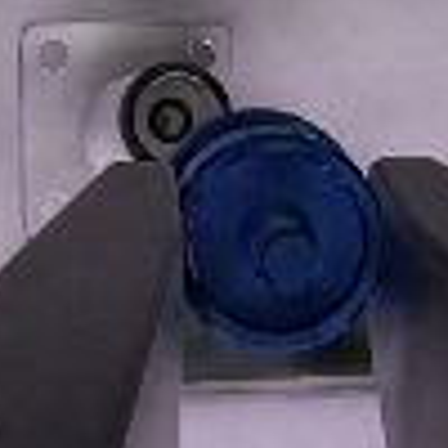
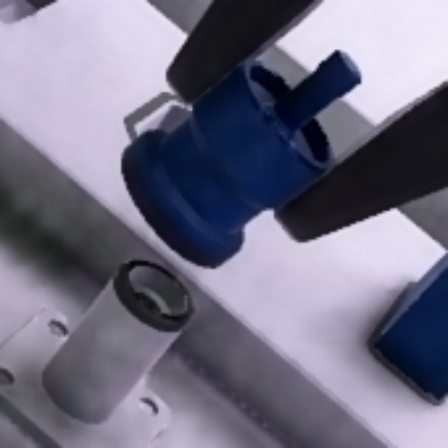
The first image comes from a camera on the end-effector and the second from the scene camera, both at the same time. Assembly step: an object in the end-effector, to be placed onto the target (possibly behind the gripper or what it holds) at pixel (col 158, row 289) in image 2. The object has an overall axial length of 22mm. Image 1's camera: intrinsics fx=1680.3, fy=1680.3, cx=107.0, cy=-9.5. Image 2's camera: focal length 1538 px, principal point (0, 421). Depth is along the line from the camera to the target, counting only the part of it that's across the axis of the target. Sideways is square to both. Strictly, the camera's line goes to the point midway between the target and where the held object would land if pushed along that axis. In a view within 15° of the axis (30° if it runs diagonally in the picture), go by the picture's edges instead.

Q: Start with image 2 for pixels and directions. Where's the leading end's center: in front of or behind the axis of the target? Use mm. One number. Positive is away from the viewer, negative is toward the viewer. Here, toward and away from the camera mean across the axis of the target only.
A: 7
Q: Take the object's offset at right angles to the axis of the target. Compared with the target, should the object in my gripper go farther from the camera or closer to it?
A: It should go closer to the camera.
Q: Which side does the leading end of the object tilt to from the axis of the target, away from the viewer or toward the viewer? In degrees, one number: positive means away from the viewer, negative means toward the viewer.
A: -6.8
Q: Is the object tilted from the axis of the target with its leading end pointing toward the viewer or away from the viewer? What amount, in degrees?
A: toward, 6.8°
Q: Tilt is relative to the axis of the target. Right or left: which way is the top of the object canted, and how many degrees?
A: Right, 13.2 degrees
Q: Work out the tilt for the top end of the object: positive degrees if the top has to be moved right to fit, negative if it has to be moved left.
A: -13.2°
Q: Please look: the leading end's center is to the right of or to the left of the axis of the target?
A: left
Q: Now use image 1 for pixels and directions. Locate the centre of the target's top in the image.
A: (178, 118)
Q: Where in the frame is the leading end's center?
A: (256, 212)
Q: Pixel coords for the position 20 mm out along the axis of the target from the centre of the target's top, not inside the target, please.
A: (263, 97)
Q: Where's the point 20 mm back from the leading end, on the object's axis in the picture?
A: (287, 256)
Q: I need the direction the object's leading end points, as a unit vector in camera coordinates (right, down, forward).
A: [0.00, 0.00, 1.00]
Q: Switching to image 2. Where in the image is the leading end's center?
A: (170, 208)
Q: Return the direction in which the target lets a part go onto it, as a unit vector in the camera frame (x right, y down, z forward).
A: [-0.47, 0.63, 0.62]
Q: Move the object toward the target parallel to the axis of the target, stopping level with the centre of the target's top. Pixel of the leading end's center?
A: (150, 235)
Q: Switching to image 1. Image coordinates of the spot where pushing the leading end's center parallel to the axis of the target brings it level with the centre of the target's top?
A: (241, 212)
